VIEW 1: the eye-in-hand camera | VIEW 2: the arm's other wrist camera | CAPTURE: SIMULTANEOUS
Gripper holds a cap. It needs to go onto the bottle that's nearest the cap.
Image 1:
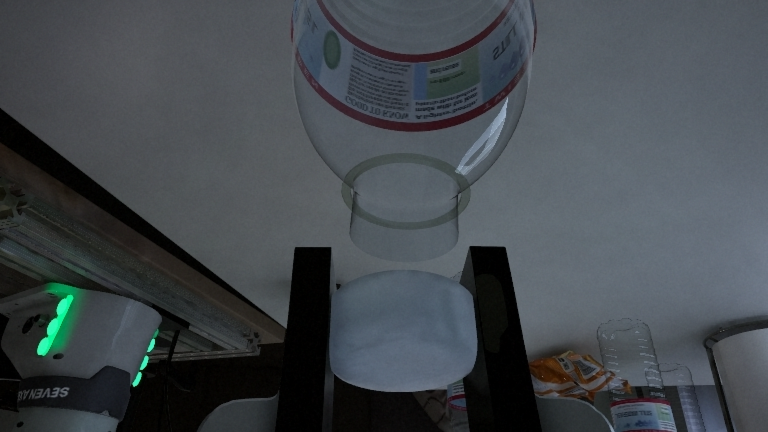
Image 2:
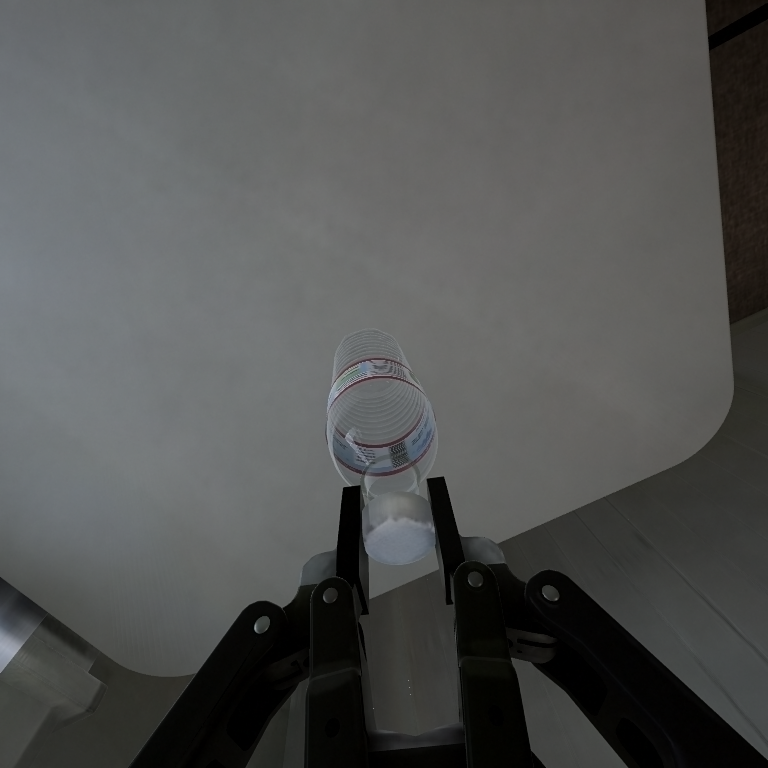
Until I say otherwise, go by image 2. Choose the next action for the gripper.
Tilt the cap's tail end 4° right and 7° toward the camera, pivoting on its leading end. Shift the cap 2.0 mm away from the camera. Then push it straight on.
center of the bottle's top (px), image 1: (403, 237)
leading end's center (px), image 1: (400, 309)
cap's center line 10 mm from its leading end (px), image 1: (402, 358)
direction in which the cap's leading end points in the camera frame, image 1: [-0.01, -0.77, 0.64]
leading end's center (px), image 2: (397, 516)
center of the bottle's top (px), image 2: (393, 495)
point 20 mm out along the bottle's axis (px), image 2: (400, 530)
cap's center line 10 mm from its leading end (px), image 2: (399, 539)
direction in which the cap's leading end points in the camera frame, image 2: [-0.05, -0.49, 0.87]
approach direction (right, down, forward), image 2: [-0.10, -0.37, 0.92]
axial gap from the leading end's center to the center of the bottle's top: 14.8 mm
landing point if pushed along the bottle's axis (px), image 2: (392, 491)
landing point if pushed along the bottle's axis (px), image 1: (403, 242)
